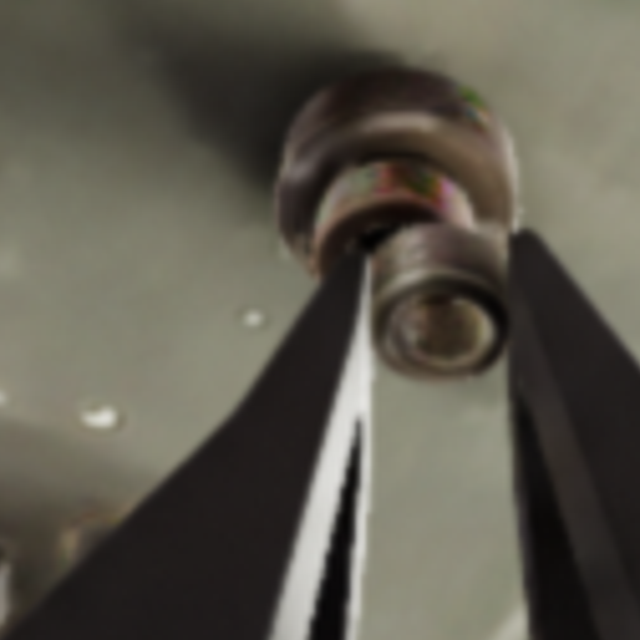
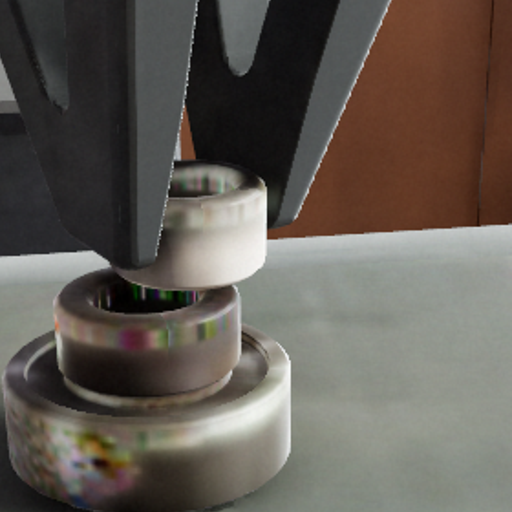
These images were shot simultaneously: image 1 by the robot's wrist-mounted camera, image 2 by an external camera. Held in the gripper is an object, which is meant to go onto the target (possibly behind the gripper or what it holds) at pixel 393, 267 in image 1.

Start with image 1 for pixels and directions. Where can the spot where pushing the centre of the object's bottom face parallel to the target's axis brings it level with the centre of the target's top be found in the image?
(437, 264)
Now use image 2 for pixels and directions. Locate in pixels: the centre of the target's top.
(145, 291)
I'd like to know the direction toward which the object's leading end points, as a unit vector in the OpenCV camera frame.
[0.03, 0.88, 0.48]
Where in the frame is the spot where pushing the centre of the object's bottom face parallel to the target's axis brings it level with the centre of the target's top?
(187, 279)
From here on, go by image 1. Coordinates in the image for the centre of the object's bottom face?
(437, 273)
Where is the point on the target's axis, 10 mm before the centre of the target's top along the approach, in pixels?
(389, 333)
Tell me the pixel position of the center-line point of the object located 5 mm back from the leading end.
(438, 307)
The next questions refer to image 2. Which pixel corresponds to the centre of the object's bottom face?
(186, 265)
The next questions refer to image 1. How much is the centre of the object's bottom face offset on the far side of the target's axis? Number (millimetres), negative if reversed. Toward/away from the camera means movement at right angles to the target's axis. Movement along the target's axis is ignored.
-0.7
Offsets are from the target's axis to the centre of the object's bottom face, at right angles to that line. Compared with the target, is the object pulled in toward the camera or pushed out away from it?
Pulled in
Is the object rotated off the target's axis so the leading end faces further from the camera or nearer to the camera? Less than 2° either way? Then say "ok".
ok
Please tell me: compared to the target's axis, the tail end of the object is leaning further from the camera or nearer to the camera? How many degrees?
further, 1°
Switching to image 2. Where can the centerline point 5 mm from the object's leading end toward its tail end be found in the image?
(186, 218)
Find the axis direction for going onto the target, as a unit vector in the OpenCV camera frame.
[0.05, 0.89, 0.46]
